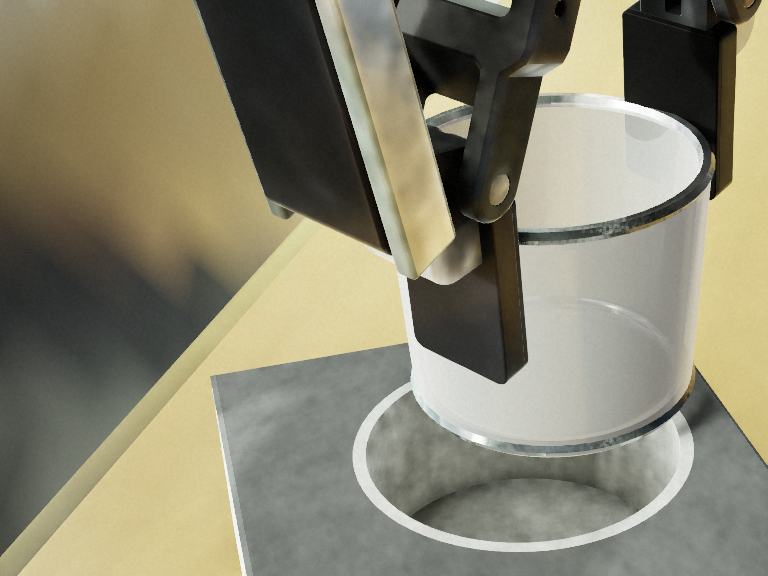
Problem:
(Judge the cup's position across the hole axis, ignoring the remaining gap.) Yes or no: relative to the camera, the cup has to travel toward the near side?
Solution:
Yes
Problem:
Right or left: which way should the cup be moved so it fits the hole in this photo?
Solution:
left
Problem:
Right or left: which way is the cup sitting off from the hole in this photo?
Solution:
right
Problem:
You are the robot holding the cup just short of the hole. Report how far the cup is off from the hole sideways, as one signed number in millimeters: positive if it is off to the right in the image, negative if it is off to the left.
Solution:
+6.6 mm
